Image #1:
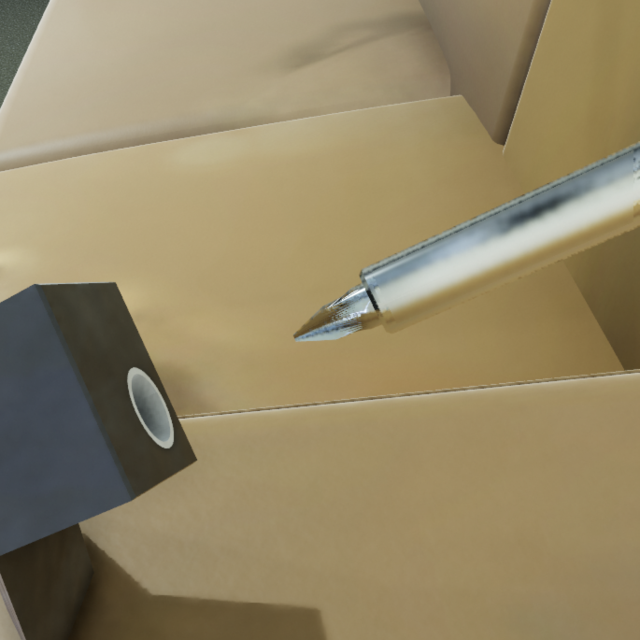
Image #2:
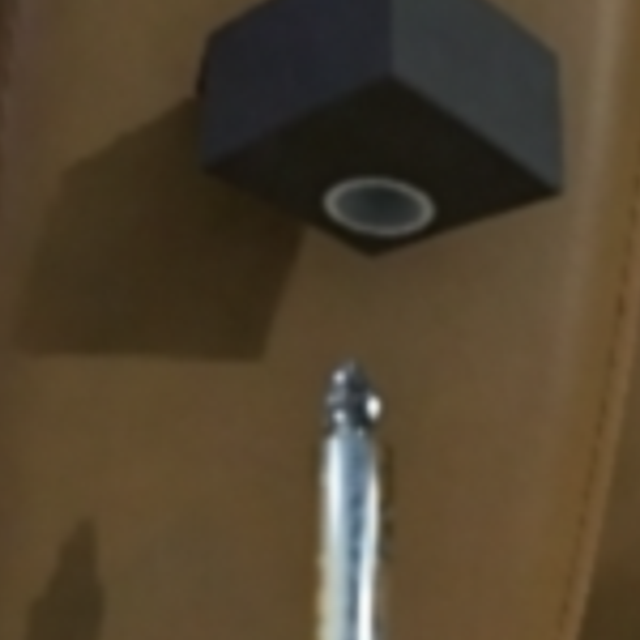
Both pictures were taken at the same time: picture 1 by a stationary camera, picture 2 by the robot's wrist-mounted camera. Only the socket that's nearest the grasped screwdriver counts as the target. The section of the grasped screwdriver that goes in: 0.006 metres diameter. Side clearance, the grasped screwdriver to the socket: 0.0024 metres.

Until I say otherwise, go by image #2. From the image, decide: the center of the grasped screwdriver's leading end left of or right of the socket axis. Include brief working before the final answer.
Leading end at [349, 359], socket at [379, 207]
Gap along the axis ≈ 24.4 mm
Pushed straight in, it lands at [356, 191]
Its miss has a component of 23.3 px left
Scale that way ≈ 8.39 px/mm
Offset = 23.3 / 8.39 = 2.8 mm
Final answer: left
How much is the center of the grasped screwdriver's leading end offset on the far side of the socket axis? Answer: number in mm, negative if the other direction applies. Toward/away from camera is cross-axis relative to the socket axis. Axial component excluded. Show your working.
Image #2: leading end at [349, 359], socket at [379, 207]
Image #1: leading end at [294, 338], socket at [151, 407]
Let g be the gap along the axis, d the offset away from image #2's camera, and s the offset to the right in image #2
s ≈ -2.8 mm
In image #2 it looks 18.8 mm out along the axis: 0.84 g + 0.54 d + 0.01 s = 18.8
In image #1 it looks -0.4 mm across the axis (down is positive): 0.73 d - 0.69 s = -0.4
Solving: g = 24.5 mm, d = -3.2 mm
Final answer: -3.2
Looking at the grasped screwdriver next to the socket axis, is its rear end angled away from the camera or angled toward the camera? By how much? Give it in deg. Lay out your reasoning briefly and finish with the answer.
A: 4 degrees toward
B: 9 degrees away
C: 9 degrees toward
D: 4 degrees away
Leading end at [349, 359]
30 mm back along its center line: [350, 603]
If it were straight, that would be at [334, 597]
The difference has a component of 4.8 px away from the camera
At about 2.27 px/mm, that's 4.8 / 2.27 = 2.1 mm
Its rear end leans asin(2.1 / 30) = 4° that way, so its leading end points toward the camera
Final answer: D
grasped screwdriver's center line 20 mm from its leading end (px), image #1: [439, 273]
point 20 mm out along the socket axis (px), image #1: [272, 351]
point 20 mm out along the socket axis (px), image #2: [374, 341]
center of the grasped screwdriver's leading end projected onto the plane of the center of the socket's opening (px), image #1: [140, 408]
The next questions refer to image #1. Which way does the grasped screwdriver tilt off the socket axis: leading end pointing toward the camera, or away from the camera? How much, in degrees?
5 degrees toward
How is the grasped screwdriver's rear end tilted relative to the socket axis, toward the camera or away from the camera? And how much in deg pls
5 degrees away
